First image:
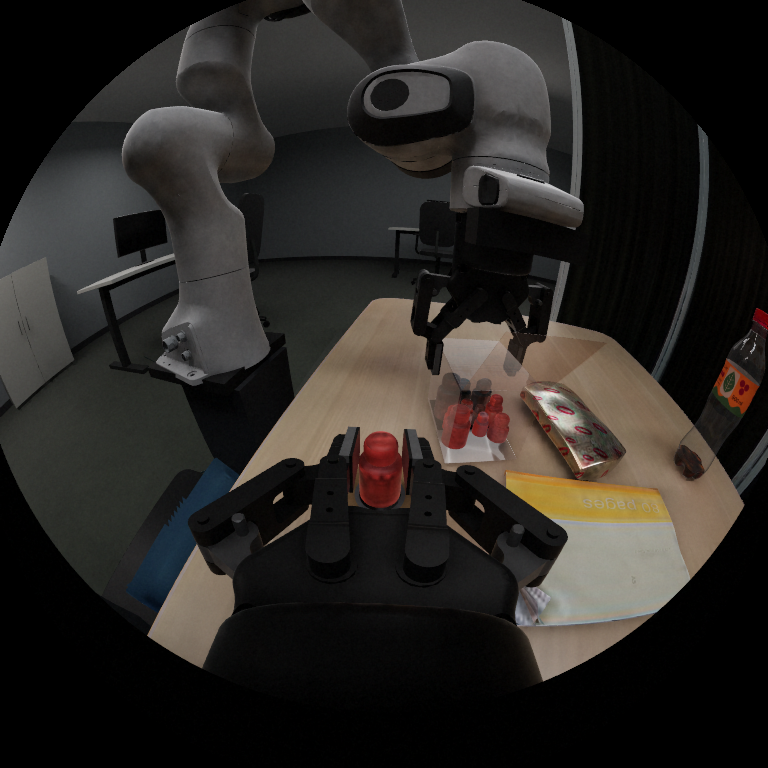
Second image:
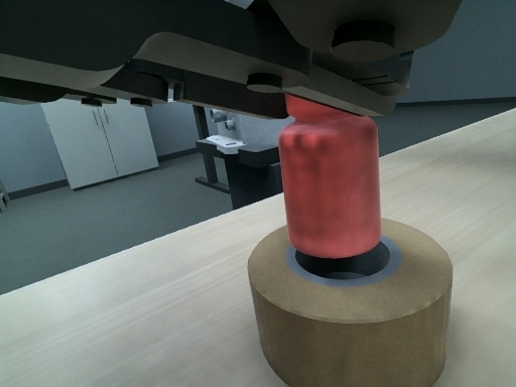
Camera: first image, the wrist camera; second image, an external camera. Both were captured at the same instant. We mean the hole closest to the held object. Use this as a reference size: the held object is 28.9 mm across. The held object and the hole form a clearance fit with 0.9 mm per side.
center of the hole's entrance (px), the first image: (379, 493)
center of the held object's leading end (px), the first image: (380, 491)
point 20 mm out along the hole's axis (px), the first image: (380, 477)
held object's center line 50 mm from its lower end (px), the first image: (381, 443)
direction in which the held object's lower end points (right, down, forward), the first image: [-0.02, 0.84, 0.54]
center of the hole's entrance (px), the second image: (340, 252)
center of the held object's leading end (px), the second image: (333, 235)
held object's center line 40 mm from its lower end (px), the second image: (324, 108)
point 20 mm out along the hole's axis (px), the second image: (337, 197)
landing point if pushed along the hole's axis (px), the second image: (334, 257)
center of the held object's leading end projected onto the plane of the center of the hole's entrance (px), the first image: (379, 497)
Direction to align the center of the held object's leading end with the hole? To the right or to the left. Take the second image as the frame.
right
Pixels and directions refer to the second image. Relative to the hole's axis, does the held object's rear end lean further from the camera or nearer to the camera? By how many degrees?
0°
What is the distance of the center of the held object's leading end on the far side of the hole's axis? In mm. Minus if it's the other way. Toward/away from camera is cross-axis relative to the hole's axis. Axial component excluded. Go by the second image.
-2.9
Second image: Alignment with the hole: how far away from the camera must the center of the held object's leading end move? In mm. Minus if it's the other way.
+2.9
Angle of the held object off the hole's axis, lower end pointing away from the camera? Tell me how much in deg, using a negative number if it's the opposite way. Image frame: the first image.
0
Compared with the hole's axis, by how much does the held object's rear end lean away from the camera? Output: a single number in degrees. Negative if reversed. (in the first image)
0
